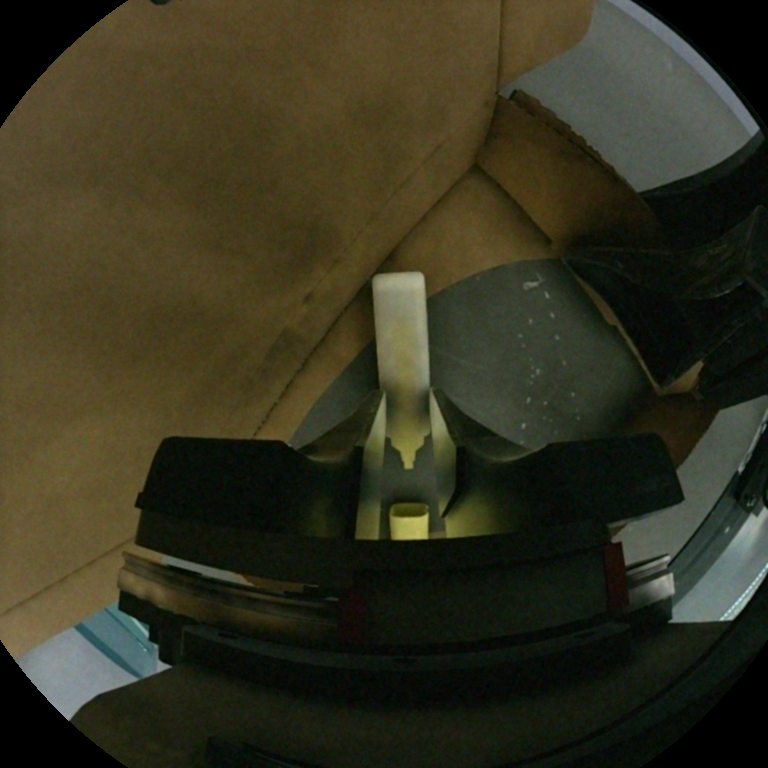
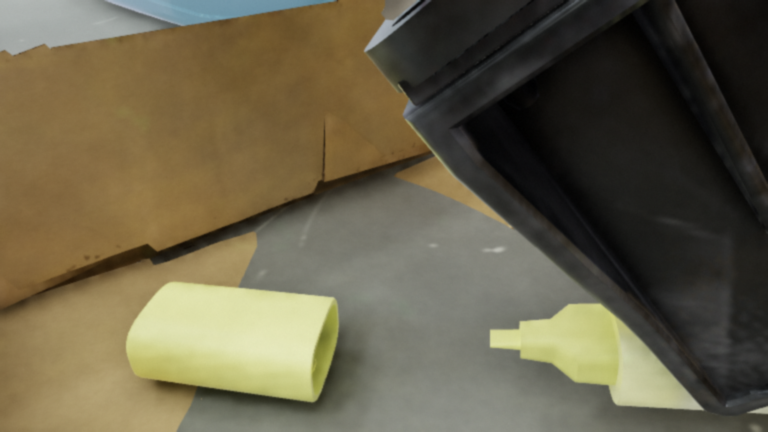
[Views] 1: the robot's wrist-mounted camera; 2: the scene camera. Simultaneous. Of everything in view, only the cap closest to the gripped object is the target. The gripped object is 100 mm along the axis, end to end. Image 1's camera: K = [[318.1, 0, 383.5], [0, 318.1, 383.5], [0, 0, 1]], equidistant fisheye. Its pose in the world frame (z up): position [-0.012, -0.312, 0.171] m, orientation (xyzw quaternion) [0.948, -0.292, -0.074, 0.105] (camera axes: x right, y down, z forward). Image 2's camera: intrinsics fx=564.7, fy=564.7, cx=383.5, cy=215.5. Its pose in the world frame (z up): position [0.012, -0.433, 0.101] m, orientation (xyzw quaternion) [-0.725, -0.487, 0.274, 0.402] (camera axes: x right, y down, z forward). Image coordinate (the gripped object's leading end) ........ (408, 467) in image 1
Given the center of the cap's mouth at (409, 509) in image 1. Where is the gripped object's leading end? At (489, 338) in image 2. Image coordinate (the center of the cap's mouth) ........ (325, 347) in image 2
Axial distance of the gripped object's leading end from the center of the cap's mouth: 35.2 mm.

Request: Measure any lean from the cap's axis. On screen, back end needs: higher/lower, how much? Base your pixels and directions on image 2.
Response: Lower, 4.2°
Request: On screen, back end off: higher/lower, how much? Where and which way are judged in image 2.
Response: Higher, 4.2°
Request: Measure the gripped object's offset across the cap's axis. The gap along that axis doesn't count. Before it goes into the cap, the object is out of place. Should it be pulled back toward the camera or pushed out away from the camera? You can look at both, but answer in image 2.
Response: Pushed out
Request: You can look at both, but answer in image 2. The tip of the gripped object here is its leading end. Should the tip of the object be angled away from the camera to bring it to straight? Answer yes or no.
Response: no
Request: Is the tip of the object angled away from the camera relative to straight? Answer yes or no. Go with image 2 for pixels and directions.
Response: yes
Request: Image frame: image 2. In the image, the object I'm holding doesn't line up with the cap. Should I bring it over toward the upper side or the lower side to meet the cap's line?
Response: lower
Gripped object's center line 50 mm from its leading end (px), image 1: (404, 380)
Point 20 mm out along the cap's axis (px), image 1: (408, 482)
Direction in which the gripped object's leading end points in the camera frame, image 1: [0.07, 0.94, 0.33]
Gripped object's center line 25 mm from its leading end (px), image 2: (620, 343)
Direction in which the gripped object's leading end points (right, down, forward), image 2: [-0.98, 0.00, 0.19]
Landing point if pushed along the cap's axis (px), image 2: (322, 319)
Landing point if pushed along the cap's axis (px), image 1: (410, 518)
